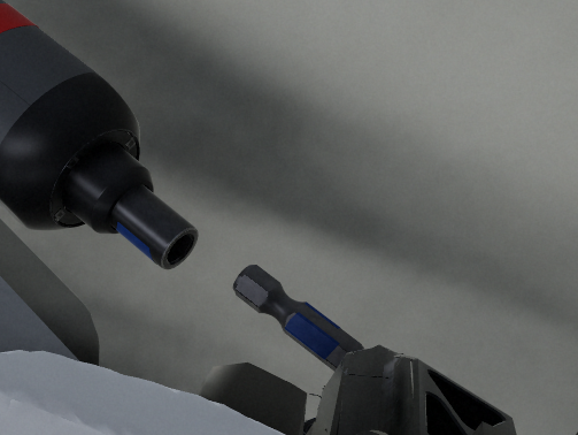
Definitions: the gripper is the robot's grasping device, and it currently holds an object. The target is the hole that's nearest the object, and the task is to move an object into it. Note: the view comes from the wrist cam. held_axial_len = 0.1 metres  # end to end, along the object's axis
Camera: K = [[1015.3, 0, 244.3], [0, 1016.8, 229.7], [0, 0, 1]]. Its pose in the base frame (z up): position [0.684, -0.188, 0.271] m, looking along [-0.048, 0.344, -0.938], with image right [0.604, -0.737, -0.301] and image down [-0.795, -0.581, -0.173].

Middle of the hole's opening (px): (180, 249)
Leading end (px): (241, 276)
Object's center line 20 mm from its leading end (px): (326, 341)
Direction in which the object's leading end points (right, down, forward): [-0.77, -0.57, 0.28]
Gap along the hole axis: 14.7 mm
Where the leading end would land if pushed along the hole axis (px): (186, 231)

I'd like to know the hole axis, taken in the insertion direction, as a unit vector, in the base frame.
[0.00, 1.00, -0.04]

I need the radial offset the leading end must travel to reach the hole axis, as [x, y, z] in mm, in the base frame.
[-3.7, -0.1, -2.8]

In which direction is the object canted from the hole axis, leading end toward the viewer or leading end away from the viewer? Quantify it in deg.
Toward, 6.2°

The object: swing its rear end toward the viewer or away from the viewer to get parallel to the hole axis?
Toward

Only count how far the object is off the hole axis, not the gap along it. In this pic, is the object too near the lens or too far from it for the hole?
Too near

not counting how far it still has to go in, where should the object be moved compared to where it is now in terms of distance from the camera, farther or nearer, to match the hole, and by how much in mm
farther, 3.2 mm
